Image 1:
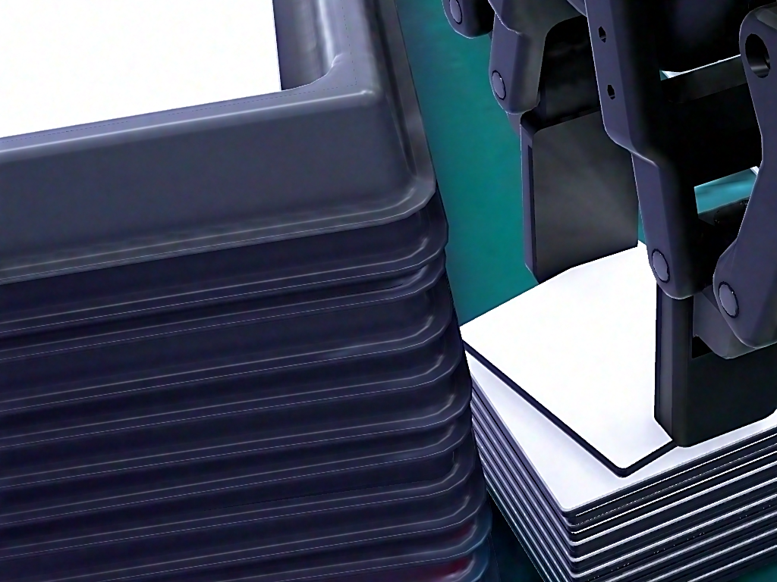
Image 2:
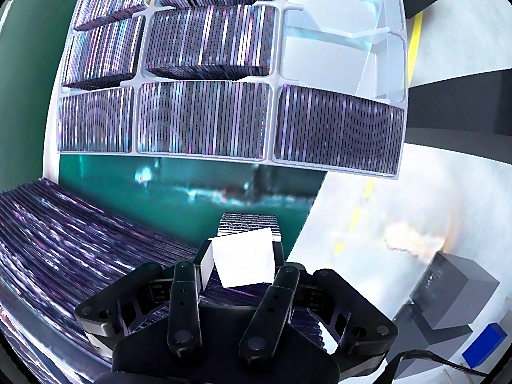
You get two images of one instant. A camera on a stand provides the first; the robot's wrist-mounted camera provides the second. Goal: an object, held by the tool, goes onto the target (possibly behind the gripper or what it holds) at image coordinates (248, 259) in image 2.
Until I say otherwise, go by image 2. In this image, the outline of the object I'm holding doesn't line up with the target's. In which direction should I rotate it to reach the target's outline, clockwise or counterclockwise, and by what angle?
Clockwise, 14°.

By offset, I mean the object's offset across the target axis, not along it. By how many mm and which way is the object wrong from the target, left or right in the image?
2.4 mm left

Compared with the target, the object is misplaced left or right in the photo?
Left

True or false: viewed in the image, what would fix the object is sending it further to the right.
True

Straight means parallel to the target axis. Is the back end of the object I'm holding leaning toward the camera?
Yes.

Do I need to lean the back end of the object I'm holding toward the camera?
No.

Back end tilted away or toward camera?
toward

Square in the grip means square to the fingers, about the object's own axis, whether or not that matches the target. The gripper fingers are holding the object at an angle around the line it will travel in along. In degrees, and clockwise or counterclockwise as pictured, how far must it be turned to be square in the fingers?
13 degrees, clockwise

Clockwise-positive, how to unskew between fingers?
+13°

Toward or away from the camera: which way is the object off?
Toward the camera

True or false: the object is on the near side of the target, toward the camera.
True

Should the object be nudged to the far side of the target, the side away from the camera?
Yes
